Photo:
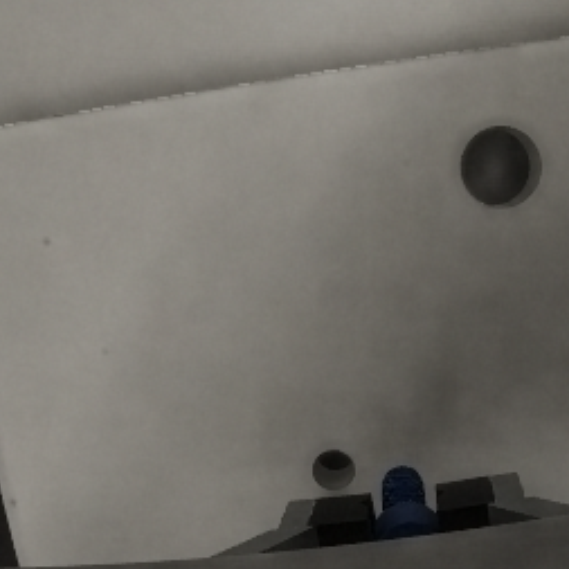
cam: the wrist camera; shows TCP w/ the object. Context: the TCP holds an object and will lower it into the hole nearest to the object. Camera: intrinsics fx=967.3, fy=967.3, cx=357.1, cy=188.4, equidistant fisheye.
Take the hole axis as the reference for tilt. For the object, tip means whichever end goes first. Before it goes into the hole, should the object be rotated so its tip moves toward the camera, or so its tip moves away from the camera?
It should be rotated so its tip moves away from the camera.

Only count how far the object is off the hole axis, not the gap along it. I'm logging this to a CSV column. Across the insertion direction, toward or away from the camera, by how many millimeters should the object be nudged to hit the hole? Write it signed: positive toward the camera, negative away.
-1.5

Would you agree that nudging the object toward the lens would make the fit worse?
Yes

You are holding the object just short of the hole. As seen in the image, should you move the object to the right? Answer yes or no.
No

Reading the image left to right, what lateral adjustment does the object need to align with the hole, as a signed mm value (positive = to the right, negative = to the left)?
-13.9 mm
